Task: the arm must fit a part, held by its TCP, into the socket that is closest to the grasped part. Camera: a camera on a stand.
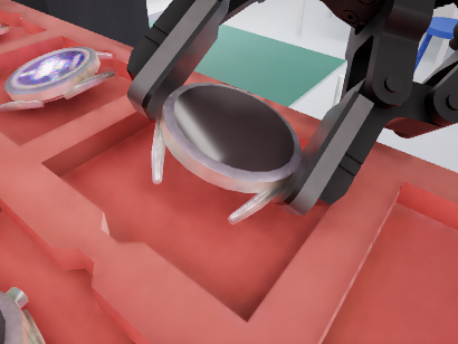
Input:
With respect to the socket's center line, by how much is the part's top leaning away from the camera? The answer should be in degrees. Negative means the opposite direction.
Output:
-3
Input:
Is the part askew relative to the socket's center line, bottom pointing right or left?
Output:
left
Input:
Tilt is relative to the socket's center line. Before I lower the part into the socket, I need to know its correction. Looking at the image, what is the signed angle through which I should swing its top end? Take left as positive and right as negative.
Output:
20°
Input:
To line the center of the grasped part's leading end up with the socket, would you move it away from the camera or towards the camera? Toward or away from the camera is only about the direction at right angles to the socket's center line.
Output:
away
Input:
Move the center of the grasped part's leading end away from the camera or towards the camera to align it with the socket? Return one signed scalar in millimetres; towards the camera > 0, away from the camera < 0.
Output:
-6
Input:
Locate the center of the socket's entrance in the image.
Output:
[203, 163]
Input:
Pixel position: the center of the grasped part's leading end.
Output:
[225, 147]
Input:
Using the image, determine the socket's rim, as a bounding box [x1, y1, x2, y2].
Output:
[27, 83, 366, 340]
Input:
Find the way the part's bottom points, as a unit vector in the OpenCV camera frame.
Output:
[-0.36, 0.74, 0.58]
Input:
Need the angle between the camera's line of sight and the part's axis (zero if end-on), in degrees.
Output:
52°
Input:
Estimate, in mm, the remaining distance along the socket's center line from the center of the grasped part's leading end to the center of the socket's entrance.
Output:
12 mm
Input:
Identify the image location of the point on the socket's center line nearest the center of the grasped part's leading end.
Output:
[202, 136]
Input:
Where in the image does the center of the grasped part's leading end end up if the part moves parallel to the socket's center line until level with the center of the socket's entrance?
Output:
[224, 174]
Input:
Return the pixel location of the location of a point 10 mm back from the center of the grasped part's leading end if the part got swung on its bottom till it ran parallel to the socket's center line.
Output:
[225, 122]
